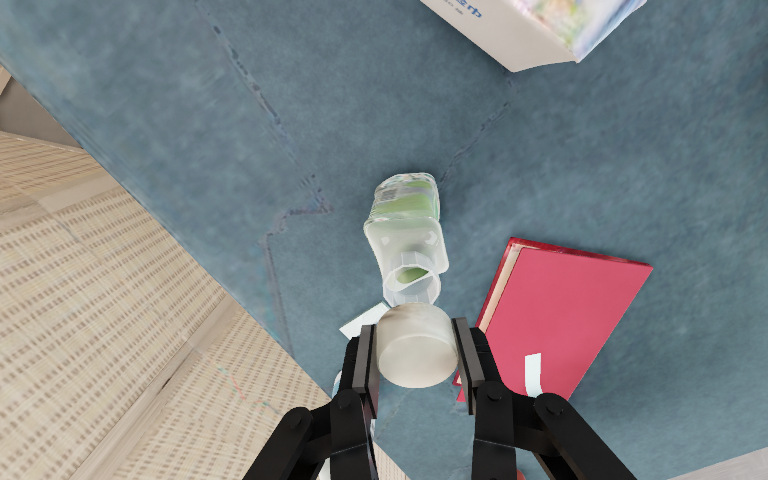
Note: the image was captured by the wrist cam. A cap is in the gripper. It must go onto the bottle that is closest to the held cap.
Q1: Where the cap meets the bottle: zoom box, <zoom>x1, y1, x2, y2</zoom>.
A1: <zoom>320, 230, 490, 400</zoom>
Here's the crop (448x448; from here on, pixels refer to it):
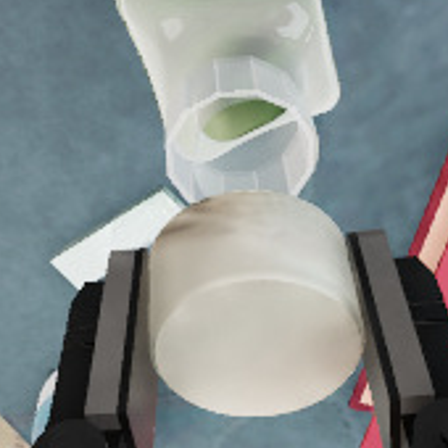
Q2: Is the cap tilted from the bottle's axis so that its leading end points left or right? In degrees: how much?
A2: 0°
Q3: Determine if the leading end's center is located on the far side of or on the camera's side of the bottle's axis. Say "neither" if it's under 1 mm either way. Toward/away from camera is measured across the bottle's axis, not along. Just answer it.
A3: Far side
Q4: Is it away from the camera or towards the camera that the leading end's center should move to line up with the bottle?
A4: Towards
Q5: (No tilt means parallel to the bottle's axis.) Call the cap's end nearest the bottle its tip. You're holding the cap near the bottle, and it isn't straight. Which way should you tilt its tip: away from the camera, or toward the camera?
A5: away
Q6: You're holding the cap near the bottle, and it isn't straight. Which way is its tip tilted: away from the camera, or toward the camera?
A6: toward
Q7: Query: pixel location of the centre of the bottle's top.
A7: (240, 155)
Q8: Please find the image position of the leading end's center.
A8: (247, 265)
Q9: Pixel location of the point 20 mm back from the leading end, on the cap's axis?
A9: (257, 352)
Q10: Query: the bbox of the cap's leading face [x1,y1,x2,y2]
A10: [148, 189, 346, 332]
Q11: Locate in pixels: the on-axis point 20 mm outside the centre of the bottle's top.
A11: (247, 211)
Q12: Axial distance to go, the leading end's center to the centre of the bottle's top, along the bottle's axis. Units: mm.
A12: 24.2 mm
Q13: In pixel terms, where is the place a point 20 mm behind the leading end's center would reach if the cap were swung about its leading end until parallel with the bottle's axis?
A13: (256, 343)
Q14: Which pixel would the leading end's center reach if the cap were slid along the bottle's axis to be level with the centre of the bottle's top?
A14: (239, 192)
